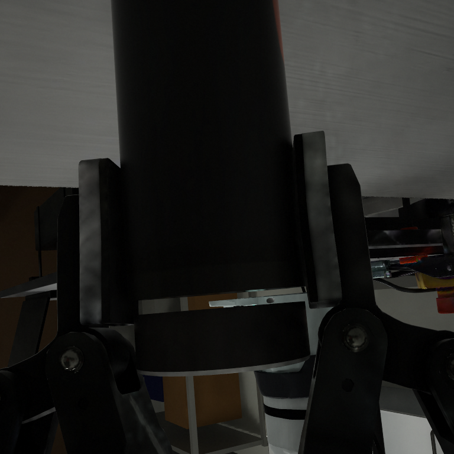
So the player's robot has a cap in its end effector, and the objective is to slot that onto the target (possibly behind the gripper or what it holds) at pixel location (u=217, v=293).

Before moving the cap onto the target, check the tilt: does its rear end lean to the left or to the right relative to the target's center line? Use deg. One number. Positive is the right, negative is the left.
0

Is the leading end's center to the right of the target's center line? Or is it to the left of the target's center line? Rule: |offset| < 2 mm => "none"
none

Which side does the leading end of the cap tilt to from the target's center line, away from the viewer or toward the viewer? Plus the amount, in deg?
away, 1°

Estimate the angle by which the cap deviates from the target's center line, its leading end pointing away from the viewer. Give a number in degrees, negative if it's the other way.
1
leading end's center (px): x=219, y=308
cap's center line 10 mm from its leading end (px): x=223, y=351
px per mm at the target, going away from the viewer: 0.0
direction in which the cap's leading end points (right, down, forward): [-0.08, -0.99, 0.15]
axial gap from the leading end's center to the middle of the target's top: 3.3 mm
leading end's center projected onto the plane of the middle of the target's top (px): x=218, y=294
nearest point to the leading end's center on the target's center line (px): x=218, y=308
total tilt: 1°
